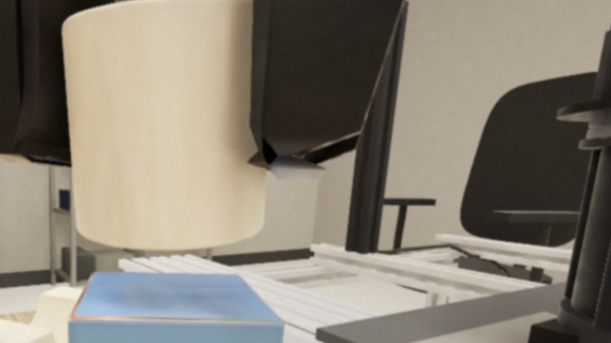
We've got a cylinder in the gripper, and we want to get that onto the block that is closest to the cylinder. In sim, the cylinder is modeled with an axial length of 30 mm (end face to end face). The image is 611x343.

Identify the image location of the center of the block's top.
(169, 291)
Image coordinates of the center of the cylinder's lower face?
(168, 224)
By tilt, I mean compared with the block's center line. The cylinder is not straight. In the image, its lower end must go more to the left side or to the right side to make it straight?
left
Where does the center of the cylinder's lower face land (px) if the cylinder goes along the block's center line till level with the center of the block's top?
(165, 291)
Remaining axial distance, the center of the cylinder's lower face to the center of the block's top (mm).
11.2 mm
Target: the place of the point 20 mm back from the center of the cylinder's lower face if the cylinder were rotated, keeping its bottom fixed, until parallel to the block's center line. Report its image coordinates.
(172, 93)
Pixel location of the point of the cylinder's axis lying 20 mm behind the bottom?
(166, 91)
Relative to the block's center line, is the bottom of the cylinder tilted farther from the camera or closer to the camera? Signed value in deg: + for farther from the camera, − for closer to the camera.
7.6
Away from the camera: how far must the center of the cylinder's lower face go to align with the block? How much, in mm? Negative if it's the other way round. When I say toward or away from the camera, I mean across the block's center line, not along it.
0.2
